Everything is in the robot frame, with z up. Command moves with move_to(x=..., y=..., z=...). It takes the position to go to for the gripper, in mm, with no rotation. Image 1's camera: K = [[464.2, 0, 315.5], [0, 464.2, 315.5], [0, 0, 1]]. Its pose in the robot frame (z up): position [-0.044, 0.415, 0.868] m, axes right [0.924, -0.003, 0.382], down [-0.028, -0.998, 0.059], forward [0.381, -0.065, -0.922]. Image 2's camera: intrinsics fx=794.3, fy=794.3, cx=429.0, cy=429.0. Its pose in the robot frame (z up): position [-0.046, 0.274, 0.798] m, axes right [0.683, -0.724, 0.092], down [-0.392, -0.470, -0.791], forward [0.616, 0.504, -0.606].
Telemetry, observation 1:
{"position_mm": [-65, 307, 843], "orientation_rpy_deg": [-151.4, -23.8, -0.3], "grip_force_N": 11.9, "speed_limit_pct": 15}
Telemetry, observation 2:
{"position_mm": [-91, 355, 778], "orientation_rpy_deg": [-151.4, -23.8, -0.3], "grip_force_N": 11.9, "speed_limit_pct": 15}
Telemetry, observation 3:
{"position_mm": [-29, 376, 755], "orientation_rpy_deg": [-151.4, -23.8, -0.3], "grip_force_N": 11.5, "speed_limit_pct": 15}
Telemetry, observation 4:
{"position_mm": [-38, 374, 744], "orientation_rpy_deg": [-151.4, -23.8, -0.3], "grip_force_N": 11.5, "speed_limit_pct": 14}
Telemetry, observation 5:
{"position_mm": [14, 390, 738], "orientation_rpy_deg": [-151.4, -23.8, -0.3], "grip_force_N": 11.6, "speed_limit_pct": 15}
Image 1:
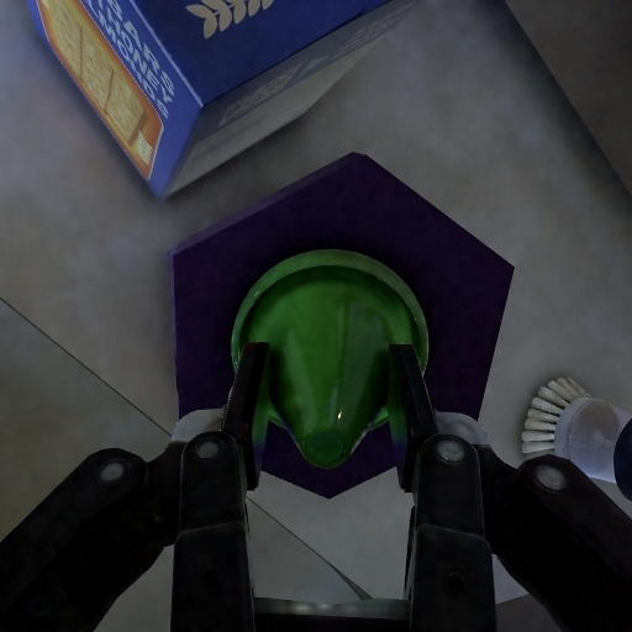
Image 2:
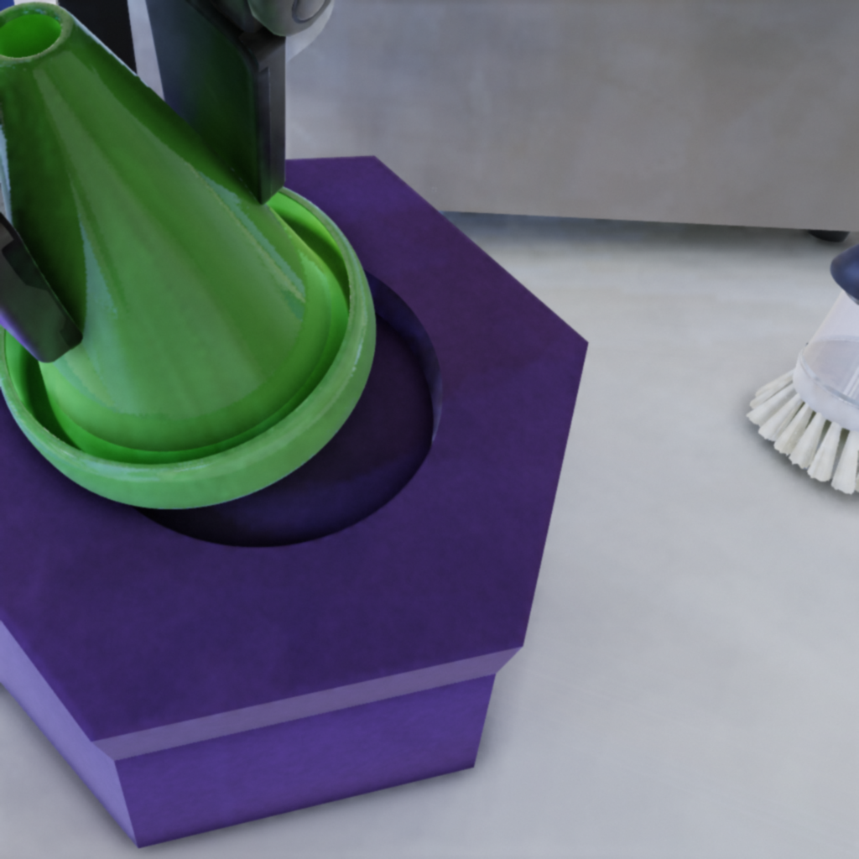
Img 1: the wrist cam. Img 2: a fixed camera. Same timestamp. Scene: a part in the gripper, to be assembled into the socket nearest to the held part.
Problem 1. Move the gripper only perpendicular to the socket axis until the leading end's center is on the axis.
move_to(x=23, y=381, z=737)

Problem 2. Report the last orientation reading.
[-151.4, -23.8, -0.3]

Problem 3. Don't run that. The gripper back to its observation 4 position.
move_to(x=-38, y=374, z=744)
